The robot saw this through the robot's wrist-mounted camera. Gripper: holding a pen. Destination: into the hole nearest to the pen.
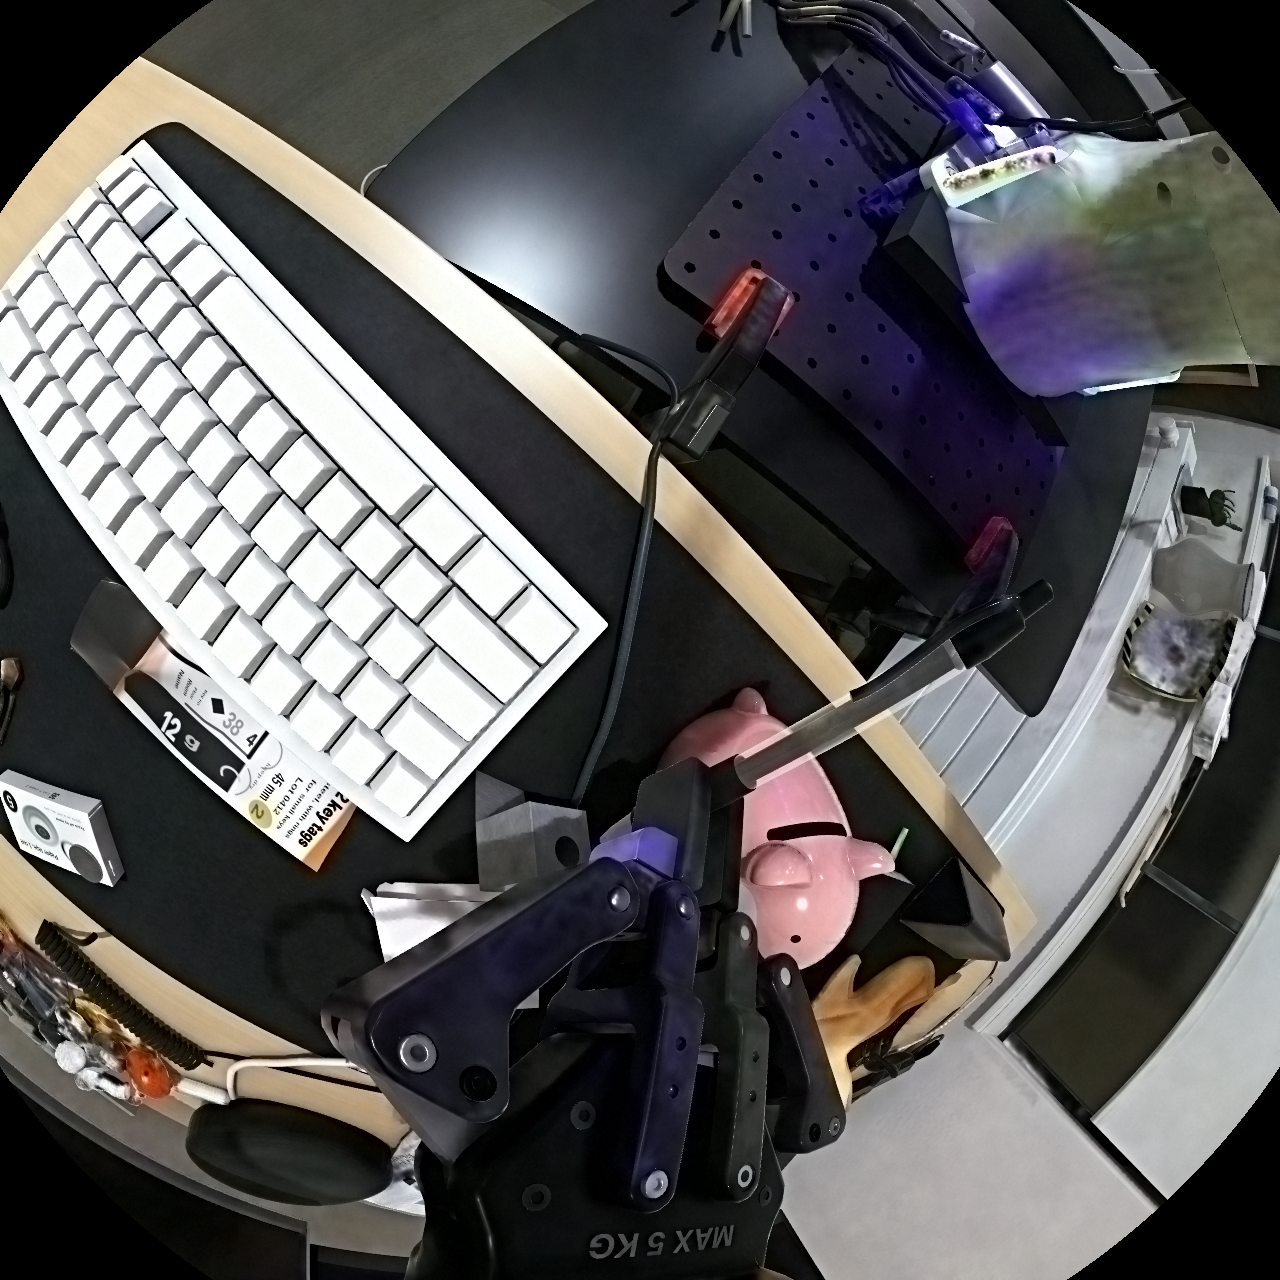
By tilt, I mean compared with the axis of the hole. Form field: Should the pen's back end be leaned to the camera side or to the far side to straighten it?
The back end should be leaned 2° to the far side.

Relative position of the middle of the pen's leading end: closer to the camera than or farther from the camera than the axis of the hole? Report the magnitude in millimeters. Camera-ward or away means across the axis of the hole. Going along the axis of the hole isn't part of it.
farther, 2.4 mm

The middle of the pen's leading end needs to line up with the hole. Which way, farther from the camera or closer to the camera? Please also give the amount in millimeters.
closer, 2.4 mm

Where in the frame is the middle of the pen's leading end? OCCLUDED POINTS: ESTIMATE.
(603, 841)

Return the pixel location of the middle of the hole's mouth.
(567, 851)

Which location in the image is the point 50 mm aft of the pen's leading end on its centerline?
(731, 780)

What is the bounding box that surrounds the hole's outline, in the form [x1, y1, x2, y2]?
[554, 835, 579, 867]

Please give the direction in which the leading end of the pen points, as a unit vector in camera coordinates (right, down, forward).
[-0.71, 0.53, 0.47]

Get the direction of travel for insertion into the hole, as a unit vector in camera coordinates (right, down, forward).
[-0.76, 0.45, 0.47]

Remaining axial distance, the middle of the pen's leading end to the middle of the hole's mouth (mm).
14.6 mm

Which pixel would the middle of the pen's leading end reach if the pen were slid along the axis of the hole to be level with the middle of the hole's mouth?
(572, 850)

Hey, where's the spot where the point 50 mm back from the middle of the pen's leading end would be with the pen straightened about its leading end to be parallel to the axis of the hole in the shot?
(739, 794)

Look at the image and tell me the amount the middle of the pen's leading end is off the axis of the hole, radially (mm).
2.4 mm
